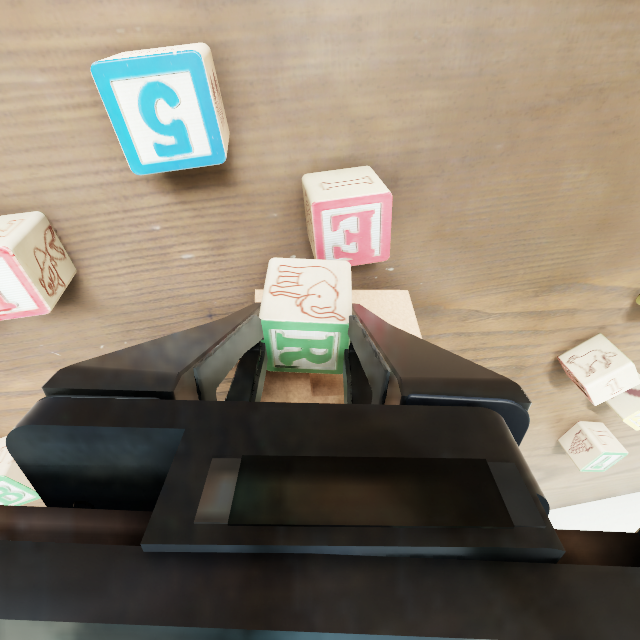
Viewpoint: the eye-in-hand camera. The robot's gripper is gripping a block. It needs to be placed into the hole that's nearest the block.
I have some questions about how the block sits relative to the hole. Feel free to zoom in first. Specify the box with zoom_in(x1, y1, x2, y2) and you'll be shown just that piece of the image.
zoom_in(150, 210, 430, 490)
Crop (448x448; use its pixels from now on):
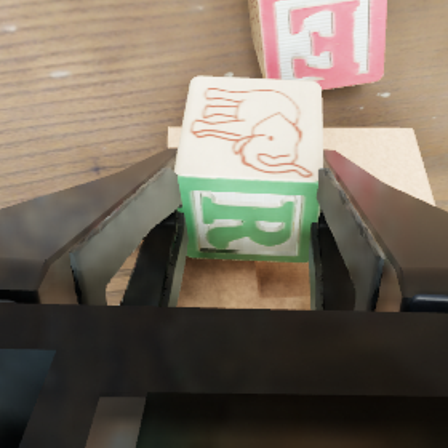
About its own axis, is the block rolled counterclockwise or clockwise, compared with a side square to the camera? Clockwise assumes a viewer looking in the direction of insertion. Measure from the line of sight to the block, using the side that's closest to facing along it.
Clockwise
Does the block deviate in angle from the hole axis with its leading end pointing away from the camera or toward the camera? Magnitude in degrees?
Toward, 5°
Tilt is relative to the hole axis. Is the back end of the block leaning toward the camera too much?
No
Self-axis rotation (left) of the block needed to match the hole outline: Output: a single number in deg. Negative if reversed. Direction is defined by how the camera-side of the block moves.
-9
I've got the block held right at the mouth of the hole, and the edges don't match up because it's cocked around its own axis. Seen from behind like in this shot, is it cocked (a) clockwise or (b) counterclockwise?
a
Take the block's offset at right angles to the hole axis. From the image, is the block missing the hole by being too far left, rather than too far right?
Yes
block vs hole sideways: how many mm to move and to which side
16.8 mm, right
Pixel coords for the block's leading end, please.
(252, 209)
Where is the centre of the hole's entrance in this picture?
(310, 240)
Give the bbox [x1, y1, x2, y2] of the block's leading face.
[184, 161, 311, 264]
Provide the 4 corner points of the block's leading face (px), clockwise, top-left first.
(199, 161), (311, 167), (311, 264), (184, 258)
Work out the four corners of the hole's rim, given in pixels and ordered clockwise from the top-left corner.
(247, 190), (356, 189), (378, 292), (258, 298)
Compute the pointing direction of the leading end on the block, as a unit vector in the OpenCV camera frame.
[-0.03, 0.64, 0.77]
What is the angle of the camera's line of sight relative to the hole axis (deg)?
30°
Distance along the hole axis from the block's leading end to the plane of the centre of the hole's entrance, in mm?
9.9 mm
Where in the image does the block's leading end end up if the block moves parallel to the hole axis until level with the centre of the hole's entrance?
(247, 228)
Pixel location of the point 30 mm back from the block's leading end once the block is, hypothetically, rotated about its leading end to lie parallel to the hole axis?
(270, 138)
